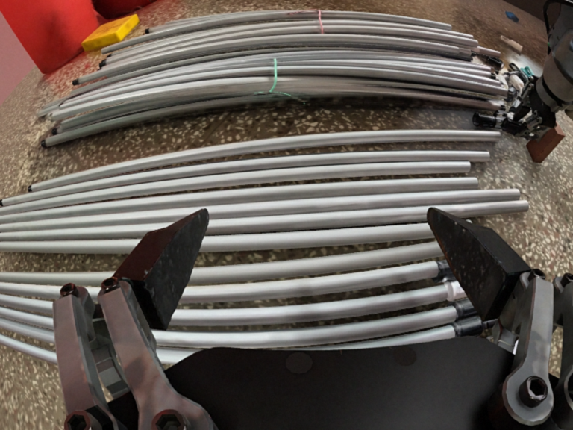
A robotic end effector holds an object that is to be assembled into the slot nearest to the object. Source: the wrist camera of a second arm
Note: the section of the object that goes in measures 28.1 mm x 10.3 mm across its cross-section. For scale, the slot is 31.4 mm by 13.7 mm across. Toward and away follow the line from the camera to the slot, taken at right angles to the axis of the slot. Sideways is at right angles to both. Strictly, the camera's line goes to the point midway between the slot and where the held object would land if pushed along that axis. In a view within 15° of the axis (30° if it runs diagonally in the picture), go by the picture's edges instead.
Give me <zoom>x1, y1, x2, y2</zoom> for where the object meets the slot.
<zoom>460, 70, 560, 170</zoom>
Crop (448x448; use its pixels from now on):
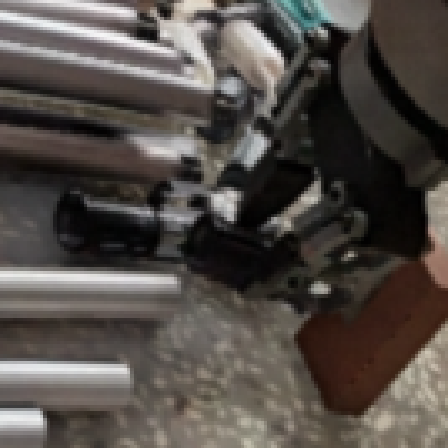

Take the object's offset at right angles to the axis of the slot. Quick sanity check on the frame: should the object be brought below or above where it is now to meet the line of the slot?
Above

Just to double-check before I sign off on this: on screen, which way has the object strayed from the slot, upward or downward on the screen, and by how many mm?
Downward, 7.0 mm

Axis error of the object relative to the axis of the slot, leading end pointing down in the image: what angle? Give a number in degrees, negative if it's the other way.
8

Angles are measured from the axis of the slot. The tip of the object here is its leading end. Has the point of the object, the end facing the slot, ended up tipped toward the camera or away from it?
Toward the camera

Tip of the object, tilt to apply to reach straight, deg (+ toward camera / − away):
-11°

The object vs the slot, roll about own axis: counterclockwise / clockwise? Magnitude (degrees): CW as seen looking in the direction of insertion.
clockwise, 18 deg

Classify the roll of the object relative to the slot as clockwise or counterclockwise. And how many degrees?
clockwise, 18 deg

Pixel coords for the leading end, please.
(342, 298)

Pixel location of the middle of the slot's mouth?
(362, 287)

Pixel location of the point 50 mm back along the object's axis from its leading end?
(258, 262)

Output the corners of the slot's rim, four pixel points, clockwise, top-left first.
(373, 253), (386, 276), (350, 321), (338, 298)

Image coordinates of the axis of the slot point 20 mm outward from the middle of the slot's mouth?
(334, 280)

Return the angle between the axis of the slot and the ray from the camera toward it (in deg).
43 deg

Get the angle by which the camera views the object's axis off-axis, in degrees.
56 deg

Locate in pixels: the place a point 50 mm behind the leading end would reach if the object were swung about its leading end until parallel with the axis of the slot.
(268, 281)

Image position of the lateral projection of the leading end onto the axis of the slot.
(341, 282)

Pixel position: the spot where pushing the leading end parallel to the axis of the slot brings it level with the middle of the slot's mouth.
(363, 303)
